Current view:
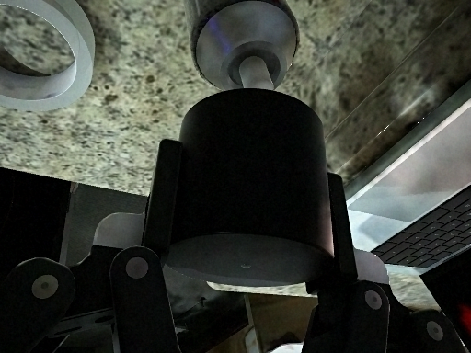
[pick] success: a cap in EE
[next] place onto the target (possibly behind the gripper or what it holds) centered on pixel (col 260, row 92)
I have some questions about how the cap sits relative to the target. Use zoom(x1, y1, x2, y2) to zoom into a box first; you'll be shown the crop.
zoom(110, 0, 370, 260)
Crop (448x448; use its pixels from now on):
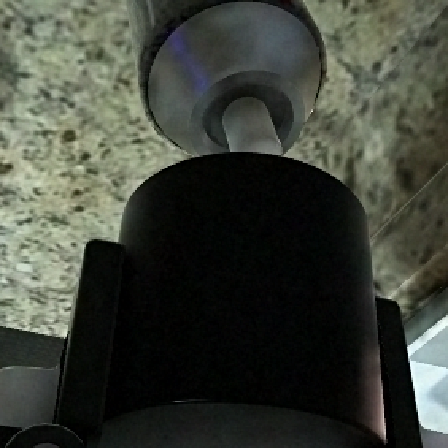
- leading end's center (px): (243, 238)
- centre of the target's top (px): (258, 159)
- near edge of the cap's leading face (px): (211, 152)
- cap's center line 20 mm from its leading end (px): (239, 321)
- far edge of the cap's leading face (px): (267, 300)
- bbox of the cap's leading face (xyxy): [122, 151, 369, 301]
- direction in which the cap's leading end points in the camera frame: [0.06, -0.86, 0.51]
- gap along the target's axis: 27 mm
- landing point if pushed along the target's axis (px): (222, 158)
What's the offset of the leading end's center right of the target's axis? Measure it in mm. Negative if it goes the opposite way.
-8
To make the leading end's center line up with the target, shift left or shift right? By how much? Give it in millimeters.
right, 8 mm
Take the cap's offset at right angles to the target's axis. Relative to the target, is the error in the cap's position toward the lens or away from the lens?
Toward the lens
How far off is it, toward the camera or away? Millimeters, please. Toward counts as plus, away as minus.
+4 mm
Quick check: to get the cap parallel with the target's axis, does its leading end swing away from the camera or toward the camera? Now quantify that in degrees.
away, 4°
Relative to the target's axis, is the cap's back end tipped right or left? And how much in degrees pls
left, 14°
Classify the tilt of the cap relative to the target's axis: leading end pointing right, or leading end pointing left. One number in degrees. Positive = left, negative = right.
-14
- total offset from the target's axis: 9 mm
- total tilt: 15°
